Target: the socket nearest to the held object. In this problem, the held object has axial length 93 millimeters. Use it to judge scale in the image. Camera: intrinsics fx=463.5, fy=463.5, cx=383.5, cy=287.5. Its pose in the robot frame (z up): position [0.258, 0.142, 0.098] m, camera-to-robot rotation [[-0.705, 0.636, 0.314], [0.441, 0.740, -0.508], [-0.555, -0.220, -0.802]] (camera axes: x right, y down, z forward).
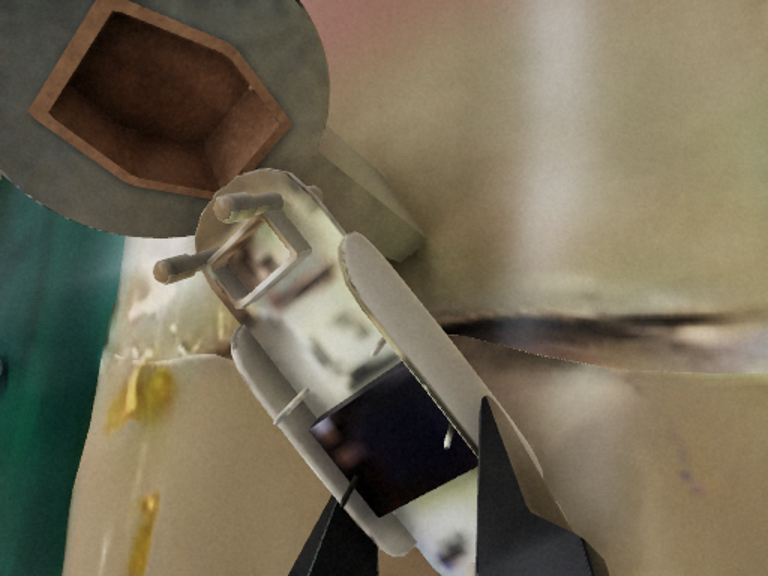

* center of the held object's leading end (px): (219, 191)
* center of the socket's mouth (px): (177, 119)
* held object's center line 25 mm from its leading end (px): (304, 299)
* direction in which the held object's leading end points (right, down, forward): [-0.62, -0.79, -0.02]
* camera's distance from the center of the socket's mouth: 9.8 cm
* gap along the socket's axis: 13.4 mm
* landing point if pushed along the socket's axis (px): (201, 148)
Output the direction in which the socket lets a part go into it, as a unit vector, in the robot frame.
[0.00, -1.00, 0.00]
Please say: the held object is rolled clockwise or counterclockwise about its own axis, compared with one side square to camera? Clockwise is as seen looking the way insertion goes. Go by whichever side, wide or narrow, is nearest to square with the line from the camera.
counterclockwise
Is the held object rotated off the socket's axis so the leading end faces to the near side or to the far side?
near side
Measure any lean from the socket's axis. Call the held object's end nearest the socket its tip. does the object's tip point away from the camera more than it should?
no
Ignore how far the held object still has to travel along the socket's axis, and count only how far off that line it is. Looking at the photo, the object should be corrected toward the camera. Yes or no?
Yes
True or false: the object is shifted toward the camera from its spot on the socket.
False
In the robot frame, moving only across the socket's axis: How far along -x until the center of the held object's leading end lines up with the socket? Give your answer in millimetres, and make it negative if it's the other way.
+2.9
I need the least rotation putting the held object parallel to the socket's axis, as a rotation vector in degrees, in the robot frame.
[32, 0, 4]
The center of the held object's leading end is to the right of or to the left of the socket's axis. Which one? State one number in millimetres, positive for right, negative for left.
+2.1
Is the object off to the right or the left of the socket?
It's off to the right.
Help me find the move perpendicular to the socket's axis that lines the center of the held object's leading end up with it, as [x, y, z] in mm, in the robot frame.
[-2.9, 0.0, 6.9]
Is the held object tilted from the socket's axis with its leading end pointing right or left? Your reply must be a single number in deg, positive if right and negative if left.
-16
